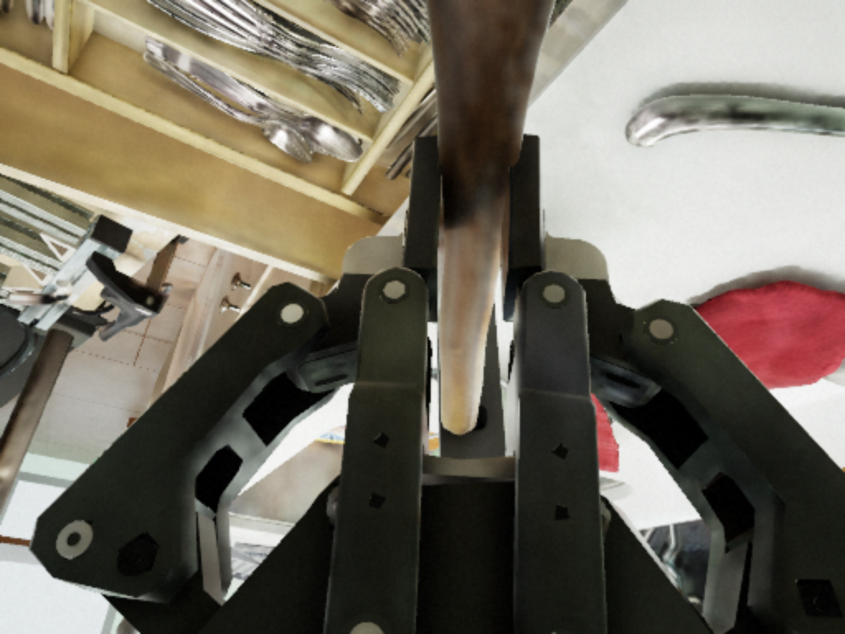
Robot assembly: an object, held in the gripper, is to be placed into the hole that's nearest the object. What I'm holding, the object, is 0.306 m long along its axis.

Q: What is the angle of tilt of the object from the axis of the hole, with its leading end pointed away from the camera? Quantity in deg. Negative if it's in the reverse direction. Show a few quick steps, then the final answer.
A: If it were straight, the object would be seen about 21° from end-on
It's seen about 19° from end-on
Its back end leans 21 - 19 = 2° nearer to the camera, so its leading end points further from the camera
So: +2
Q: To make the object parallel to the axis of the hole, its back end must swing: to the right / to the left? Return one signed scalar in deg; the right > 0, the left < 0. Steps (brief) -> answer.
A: Leading end at (459, 421)
50 mm back along its center line: (461, 378)
If it were straight, that would be at (463, 376)
The difference has a component of 0.9 px to the left
At about 2.54 px/mm, that's 0.9 / 2.54 = 0.4 mm
Its back end leans asin(0.4 / 50) = 0° that way
So: 0
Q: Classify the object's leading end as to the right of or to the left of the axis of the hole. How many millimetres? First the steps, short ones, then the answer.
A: Leading end at (459, 421), hole at (469, 416)
Gap along the axis ≈ 0.3 mm
Pushed straight in, it lands at (459, 421)
Its miss has a component of 9.6 px to the left
Scale that way ≈ 2.15 px/mm
Offset = 9.6 / 2.15 = 4.5 mm
So: Left, 4.5 mm
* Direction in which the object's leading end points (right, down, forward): [0.03, 0.48, 0.87]
